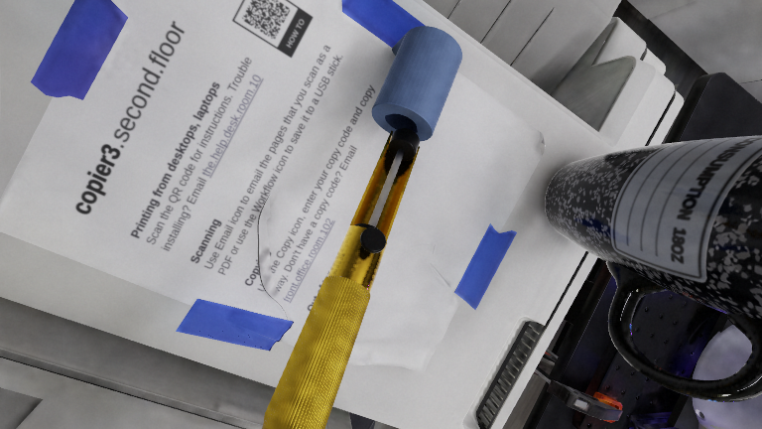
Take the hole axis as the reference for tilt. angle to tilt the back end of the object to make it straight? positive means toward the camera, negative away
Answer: -23°
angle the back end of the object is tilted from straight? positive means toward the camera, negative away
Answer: +23°
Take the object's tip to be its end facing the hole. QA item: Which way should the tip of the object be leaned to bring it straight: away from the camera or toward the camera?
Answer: The tip should be leaned 23° toward the camera.
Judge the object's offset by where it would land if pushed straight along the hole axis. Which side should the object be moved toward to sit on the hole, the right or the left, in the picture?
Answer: left
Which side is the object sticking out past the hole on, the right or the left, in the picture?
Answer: right
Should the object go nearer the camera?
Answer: Yes
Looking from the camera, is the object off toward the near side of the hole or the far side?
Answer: Far side
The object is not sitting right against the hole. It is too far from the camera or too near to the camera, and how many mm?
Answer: Too far from the camera, by 4.4 mm.
